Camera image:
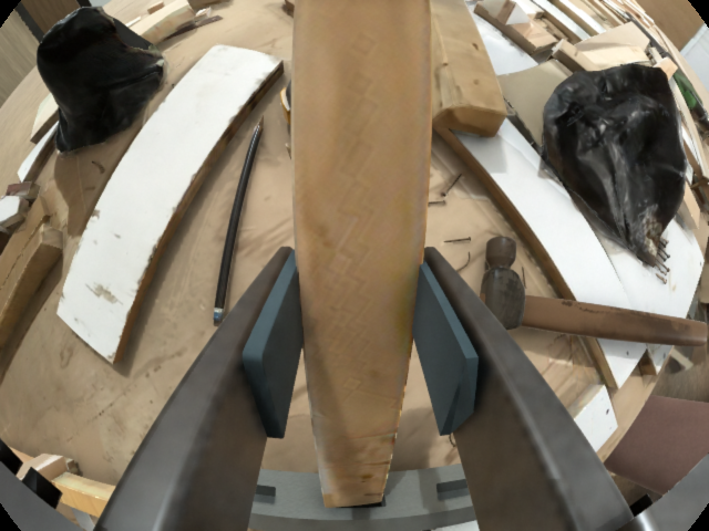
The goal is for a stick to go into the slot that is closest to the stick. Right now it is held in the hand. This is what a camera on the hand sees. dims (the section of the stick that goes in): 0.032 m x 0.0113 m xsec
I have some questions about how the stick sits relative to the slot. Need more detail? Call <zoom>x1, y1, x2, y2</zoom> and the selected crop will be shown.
<zoom>240, 370, 400, 530</zoom>
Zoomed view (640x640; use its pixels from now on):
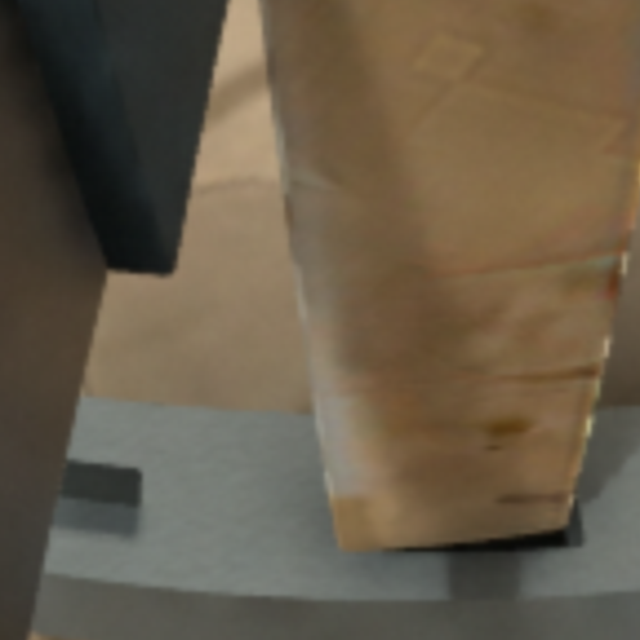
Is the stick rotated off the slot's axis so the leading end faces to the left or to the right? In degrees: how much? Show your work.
Leading end at [449, 511]
50 mm back along its center line: [452, 357]
If it were straight, that would be at [454, 363]
The difference has a component of 2.3 px to the left
At about 9.12 px/mm, that's 2.3 / 9.12 = 0.3 mm
Its tail end leans asin(0.3 / 50) = 0° that way
=> 0 degrees
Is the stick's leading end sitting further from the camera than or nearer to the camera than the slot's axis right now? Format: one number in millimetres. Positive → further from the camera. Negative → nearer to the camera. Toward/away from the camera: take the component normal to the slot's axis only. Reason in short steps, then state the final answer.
Leading end at [449, 511], slot at [467, 516]
Gap along the axis ≈ 1.4 mm
Pushed straight in, it lands at [449, 514]
Its miss has a component of 1.5 px further from the camera
Scale that way ≈ 5.91 px/mm
Offset = 1.5 / 5.91 = 0.3 mm
=> 0.3
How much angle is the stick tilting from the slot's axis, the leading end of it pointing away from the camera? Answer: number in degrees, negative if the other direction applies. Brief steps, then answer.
If it were straight, the stick would be seen about 20° from end-on
It's seen about 21° from end-on
Its tail end leans 21 - 20 = 1° further from the camera, so its leading end points nearer to the camera
=> -1
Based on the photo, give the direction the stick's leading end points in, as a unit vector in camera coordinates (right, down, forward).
[-0.01, 0.92, 0.40]
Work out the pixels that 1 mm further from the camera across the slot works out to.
5.9
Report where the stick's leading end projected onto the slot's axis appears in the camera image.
[467, 513]
